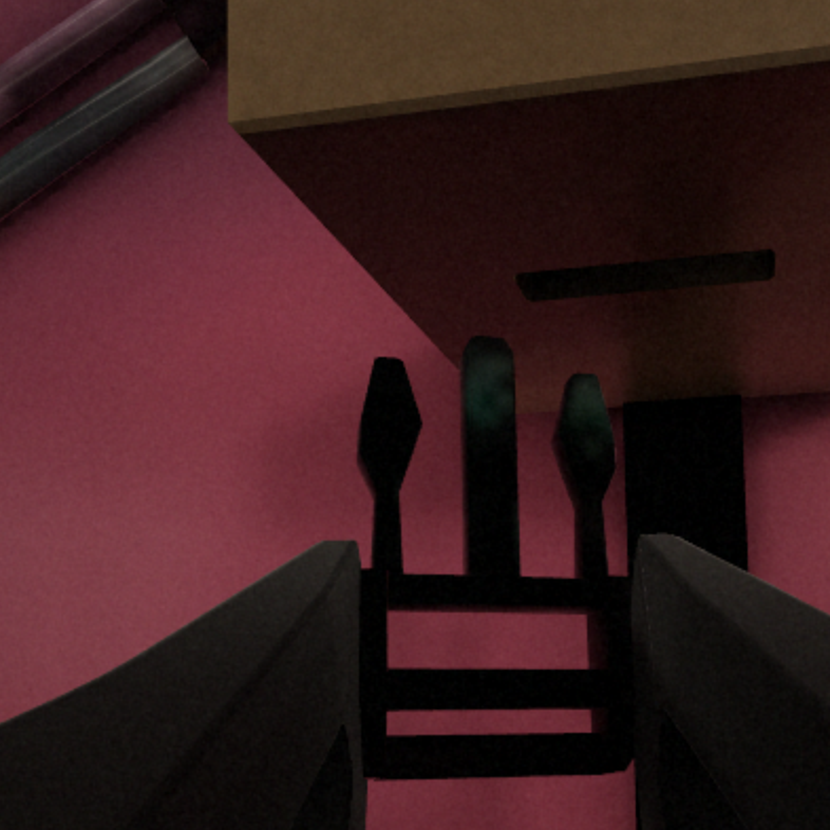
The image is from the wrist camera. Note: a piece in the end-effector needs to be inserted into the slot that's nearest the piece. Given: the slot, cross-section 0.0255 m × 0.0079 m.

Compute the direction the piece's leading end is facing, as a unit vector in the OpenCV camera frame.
[-0.04, -0.98, 0.20]
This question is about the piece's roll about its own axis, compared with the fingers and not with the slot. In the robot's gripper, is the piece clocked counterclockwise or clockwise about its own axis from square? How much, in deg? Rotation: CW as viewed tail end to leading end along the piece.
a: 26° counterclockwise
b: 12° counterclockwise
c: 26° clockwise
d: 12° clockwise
d
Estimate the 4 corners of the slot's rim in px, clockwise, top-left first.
(511, 273), (776, 248), (774, 279), (527, 302)
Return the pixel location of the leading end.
(486, 343)
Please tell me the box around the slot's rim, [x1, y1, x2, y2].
[511, 248, 776, 302]
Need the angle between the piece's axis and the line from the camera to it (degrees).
65°
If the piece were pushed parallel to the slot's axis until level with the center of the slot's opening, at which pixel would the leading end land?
(483, 208)
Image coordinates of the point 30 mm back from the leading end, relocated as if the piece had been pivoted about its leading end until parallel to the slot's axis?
(493, 704)
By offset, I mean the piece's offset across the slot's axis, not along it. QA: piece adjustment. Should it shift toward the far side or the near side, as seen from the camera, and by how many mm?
Far side, 16.3 mm
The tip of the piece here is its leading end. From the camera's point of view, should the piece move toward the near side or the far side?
Toward the far side.
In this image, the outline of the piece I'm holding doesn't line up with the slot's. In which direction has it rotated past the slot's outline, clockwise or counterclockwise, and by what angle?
Clockwise, 26°.
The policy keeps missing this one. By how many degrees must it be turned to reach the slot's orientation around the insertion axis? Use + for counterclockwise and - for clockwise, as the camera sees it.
26°
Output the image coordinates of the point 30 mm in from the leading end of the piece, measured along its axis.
(494, 701)
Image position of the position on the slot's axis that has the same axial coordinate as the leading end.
(648, 392)
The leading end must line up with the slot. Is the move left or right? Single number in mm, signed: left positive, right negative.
-14.6
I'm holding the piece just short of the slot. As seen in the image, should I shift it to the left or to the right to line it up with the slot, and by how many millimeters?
To the right, 14.6 mm
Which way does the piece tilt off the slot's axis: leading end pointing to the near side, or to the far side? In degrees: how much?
far side, 7°
